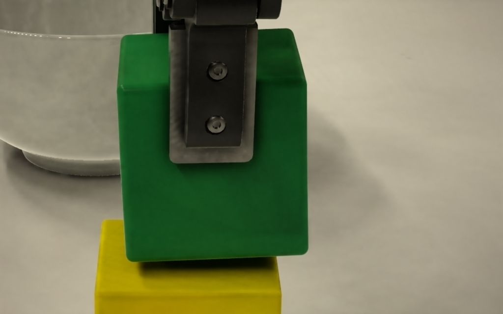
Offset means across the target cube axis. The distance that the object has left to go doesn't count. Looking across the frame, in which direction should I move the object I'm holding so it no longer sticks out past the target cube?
To the left.

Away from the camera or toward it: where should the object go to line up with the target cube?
Toward it

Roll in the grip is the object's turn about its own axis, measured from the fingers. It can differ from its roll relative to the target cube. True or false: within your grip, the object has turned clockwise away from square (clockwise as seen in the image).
True

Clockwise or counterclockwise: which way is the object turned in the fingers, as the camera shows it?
clockwise

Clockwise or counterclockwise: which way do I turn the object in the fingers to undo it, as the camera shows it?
counterclockwise

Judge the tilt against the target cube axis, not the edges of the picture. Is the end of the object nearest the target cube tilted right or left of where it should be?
right

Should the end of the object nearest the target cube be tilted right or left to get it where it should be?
left

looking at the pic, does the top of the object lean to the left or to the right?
left
